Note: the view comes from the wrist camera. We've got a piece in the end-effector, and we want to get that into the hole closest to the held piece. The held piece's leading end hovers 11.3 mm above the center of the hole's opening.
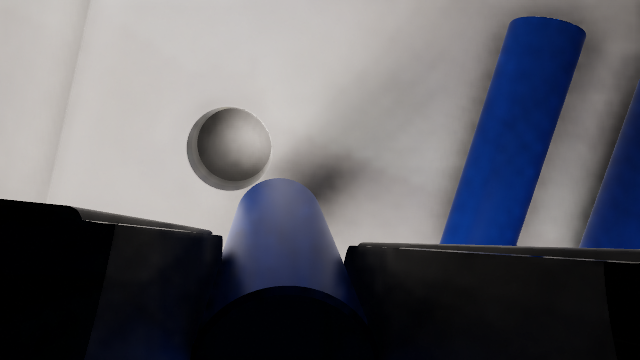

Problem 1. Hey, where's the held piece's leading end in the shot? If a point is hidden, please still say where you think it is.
[278, 220]

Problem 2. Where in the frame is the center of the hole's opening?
[229, 149]

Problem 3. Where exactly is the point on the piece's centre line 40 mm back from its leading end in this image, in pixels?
[283, 326]

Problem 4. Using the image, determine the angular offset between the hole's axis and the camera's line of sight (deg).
7°

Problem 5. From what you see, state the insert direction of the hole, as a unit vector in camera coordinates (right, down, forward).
[-0.11, -0.14, 0.98]

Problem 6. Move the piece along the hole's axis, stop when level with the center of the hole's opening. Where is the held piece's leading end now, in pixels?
[277, 207]

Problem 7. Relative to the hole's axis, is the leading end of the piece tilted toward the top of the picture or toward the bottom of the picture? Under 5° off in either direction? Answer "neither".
neither

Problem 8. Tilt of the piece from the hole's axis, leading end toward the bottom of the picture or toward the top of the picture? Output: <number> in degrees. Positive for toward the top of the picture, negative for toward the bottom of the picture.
+2

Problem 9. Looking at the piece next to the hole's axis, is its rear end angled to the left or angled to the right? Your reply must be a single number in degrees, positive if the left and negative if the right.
0

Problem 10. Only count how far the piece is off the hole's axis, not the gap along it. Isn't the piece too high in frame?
No

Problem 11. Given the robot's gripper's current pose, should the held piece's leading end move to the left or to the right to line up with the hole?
Left

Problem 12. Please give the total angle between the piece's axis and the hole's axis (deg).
2°
